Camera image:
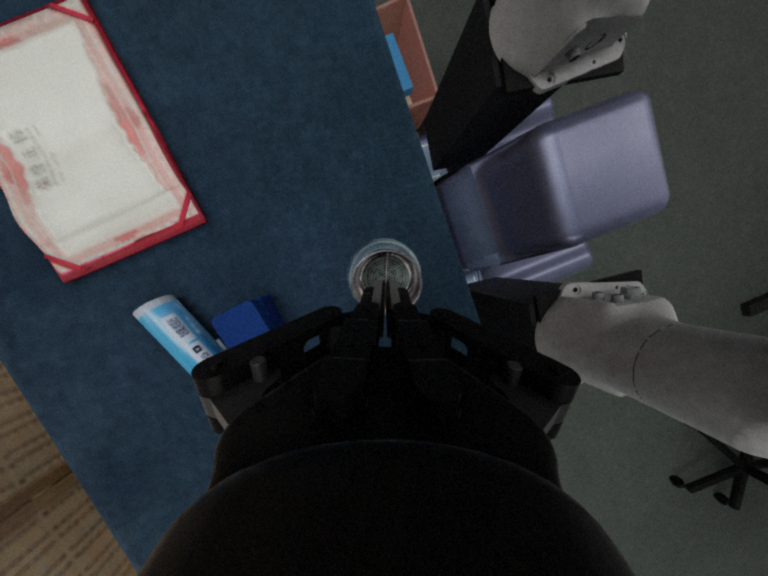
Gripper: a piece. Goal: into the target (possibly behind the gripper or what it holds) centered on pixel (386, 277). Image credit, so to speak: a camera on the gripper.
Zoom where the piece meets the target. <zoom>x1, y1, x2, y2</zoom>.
<zoom>320, 200, 460, 340</zoom>
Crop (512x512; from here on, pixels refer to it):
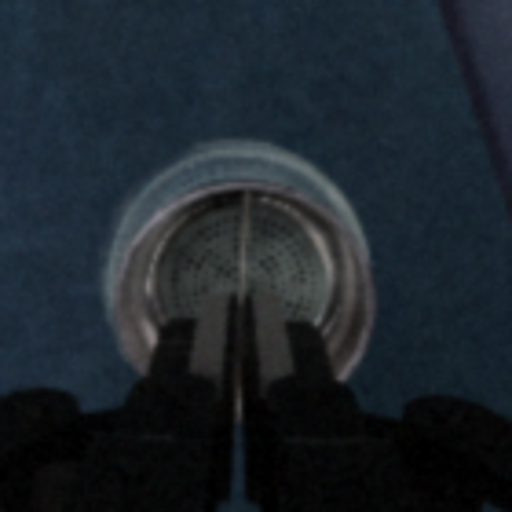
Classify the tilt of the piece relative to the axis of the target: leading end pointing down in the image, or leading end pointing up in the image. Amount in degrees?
Can't tell exactly from this view: somewhere between 35° up and 4° up. I'd look again from closer, or from another side.
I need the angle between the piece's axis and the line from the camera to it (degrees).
20
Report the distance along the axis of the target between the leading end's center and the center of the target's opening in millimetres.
Unclear when looking along the axis: roughly 0 to 15 mm. A look from the side would help.
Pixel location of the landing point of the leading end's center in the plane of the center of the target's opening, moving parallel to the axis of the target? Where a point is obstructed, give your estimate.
[239, 283]
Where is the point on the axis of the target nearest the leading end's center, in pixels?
[247, 285]
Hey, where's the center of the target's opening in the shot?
[243, 282]
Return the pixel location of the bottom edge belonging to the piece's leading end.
[243, 376]
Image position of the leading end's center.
[243, 285]
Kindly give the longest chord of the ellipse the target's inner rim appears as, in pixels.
234
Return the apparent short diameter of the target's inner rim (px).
229
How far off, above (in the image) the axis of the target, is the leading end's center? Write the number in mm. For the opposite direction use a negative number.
-0.1
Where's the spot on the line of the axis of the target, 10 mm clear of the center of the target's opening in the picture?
[248, 285]
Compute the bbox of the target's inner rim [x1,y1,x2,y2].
[125, 164, 357, 397]
